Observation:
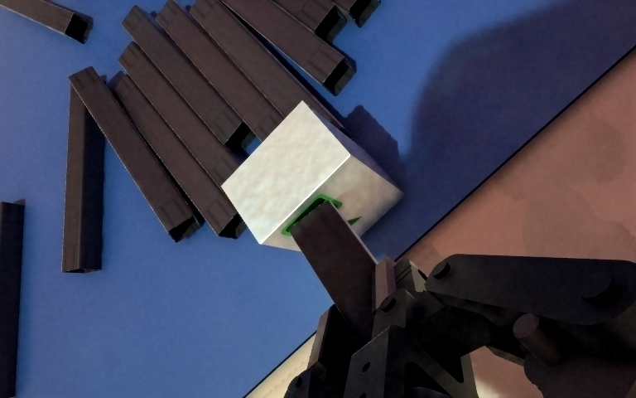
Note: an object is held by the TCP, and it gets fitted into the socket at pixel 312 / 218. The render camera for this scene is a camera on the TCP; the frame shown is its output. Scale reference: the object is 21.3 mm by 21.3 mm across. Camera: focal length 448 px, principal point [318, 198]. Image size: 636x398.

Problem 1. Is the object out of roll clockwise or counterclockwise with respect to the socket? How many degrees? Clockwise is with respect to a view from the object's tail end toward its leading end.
10° clockwise

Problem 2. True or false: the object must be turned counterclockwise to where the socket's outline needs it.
True

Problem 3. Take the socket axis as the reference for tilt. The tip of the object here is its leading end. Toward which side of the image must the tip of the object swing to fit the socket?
Left

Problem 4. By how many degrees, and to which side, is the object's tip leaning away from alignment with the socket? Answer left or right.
2 degrees, right

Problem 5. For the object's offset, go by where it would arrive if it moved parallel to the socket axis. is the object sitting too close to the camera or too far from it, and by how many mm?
too close to the camera, 12.6 mm

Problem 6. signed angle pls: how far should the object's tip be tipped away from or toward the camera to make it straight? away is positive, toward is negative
-6°

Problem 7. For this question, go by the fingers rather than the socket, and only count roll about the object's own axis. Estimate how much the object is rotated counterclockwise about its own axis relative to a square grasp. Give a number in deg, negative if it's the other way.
-14

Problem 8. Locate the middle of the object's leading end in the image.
[316, 223]

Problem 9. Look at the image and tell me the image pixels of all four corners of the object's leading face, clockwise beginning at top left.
[286, 230], [327, 198], [344, 216], [306, 245]

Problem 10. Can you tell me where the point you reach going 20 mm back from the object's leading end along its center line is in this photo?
[341, 258]

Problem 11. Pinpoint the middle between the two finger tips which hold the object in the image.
[373, 311]

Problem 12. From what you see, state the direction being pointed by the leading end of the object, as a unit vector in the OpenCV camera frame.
[-0.50, -0.69, 0.53]

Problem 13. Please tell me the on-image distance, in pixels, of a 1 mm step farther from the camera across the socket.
0.9

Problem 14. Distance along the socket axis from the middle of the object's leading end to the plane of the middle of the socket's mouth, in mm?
8.8 mm

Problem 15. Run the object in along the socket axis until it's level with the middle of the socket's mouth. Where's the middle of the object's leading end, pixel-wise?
[305, 208]

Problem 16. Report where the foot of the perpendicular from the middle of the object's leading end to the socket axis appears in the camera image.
[323, 231]
